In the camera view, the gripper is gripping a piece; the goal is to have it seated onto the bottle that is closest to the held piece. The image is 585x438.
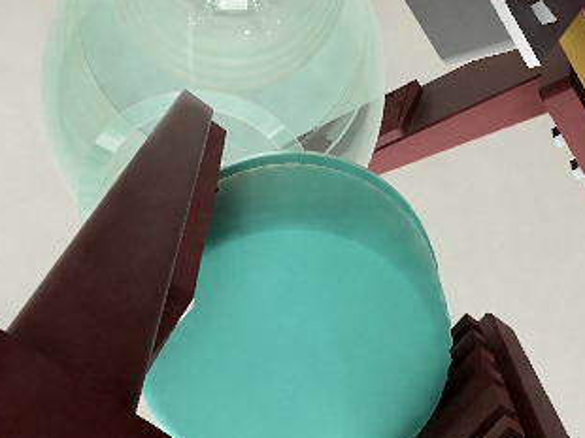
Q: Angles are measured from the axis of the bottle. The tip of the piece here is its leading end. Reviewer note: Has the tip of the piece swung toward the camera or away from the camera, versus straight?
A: The tip has swung 4.5° away from the camera.

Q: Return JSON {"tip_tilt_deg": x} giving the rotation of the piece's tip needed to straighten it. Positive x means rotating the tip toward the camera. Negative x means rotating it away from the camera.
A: {"tip_tilt_deg": 4.5}

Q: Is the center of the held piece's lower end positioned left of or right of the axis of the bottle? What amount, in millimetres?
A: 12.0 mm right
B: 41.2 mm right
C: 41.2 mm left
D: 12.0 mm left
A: A

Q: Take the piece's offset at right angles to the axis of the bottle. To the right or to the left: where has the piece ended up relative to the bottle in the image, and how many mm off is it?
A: To the right, 12.0 mm

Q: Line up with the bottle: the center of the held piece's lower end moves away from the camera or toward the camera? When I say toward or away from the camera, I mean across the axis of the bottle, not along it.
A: away

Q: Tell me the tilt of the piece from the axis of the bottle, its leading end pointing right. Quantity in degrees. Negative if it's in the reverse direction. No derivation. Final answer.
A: 1.4

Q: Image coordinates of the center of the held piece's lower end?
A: (291, 290)

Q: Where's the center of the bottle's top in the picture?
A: (198, 210)

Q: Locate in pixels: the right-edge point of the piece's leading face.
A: (436, 298)

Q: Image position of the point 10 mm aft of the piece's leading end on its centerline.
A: (291, 330)

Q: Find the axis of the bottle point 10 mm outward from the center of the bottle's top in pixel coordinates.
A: (194, 242)

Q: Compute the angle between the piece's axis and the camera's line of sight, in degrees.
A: 24.6

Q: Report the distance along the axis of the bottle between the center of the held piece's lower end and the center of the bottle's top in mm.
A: 28.1 mm

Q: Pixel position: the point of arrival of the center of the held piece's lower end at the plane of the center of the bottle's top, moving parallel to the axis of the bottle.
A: (286, 191)

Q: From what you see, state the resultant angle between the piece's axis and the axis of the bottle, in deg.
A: 4.8
